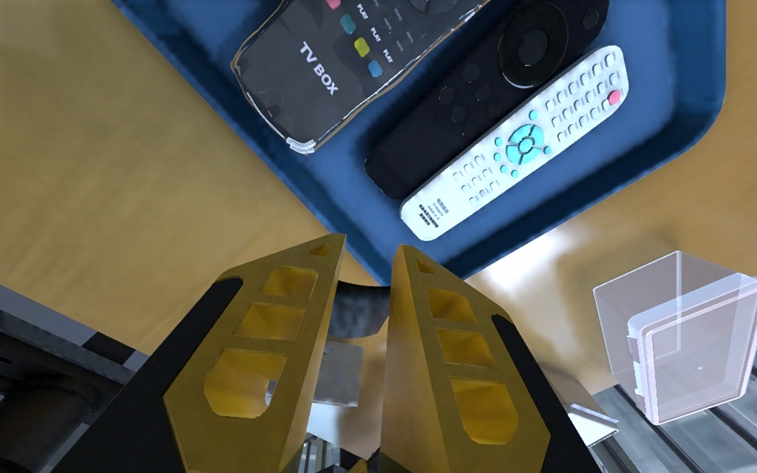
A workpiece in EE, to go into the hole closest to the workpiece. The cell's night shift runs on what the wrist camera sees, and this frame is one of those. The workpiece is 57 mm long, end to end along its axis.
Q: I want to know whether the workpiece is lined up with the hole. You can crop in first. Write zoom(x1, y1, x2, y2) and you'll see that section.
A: zoom(250, 220, 430, 400)
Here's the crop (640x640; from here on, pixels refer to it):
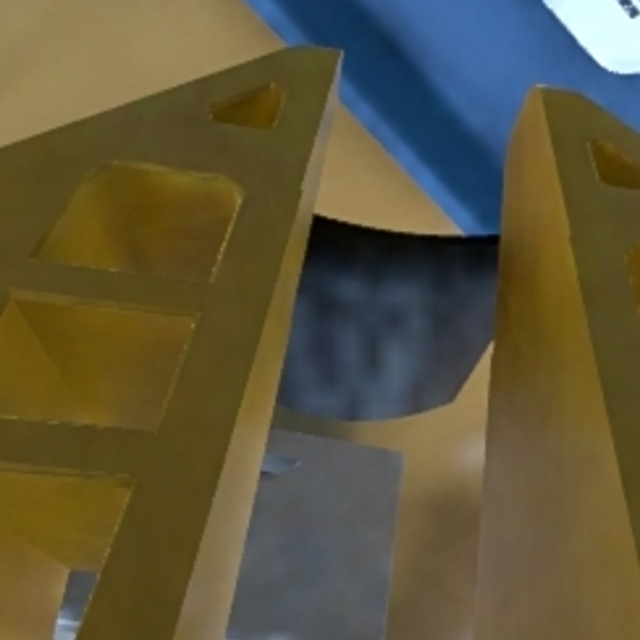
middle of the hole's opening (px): (224, 461)
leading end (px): (335, 398)
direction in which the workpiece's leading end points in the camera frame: [-0.19, 0.60, 0.78]
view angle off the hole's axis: 13°

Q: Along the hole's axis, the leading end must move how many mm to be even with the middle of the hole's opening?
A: Unclear when looking along the axis: roughly 81 to 107 mm. A side view would settle it.
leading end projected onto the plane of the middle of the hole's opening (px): (232, 507)

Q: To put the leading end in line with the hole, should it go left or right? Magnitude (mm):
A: left, 3.4 mm

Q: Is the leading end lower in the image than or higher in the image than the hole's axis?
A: lower

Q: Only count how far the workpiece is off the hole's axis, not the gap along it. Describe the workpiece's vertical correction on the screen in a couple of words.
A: Move it up
